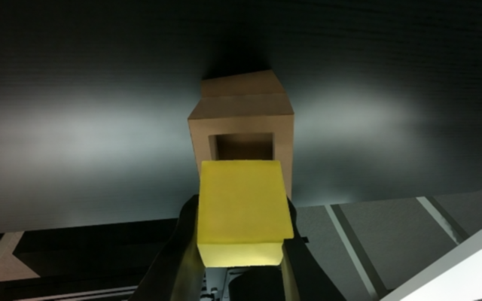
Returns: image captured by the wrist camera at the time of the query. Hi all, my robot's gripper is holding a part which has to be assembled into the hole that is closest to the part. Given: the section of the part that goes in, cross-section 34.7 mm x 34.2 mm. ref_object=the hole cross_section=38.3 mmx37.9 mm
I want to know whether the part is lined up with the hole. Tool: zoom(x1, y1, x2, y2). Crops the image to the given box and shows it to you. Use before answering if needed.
zoom(160, 70, 370, 280)
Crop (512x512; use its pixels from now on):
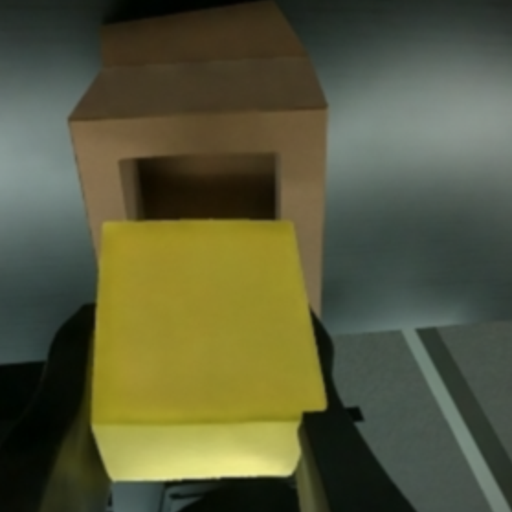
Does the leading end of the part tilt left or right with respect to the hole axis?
left
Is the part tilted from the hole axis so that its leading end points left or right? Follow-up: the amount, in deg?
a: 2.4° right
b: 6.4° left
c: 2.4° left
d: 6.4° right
b
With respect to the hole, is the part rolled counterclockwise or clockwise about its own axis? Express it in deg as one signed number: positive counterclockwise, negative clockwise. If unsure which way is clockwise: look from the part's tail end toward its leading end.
-6.4
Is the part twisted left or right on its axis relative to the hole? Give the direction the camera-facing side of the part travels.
right
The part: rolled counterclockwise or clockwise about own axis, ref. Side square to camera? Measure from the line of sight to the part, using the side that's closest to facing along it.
clockwise
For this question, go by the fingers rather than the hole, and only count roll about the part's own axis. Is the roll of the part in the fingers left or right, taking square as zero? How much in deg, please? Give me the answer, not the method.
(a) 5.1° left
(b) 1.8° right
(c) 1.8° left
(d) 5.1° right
d
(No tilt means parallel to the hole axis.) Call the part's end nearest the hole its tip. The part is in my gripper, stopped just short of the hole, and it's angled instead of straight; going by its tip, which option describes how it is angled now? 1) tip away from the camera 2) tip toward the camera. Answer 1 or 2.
2
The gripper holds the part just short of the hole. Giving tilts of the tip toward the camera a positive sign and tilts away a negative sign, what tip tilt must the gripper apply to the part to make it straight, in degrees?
-21.7°
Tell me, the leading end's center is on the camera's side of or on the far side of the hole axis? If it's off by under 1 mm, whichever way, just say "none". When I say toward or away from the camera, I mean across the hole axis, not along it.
camera's side
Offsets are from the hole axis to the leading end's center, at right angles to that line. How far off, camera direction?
6.8 mm too close to the camera.
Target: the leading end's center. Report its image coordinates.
(196, 268)
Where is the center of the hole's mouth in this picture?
(203, 223)
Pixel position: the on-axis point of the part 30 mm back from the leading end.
(200, 422)
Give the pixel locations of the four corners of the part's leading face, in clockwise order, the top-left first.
(101, 218), (295, 217), (270, 307), (116, 308)
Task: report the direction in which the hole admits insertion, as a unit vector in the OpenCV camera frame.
[0.06, -0.49, 0.87]
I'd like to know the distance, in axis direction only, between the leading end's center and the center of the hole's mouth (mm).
27.7 mm
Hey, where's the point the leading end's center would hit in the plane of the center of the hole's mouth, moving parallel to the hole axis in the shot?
(203, 199)
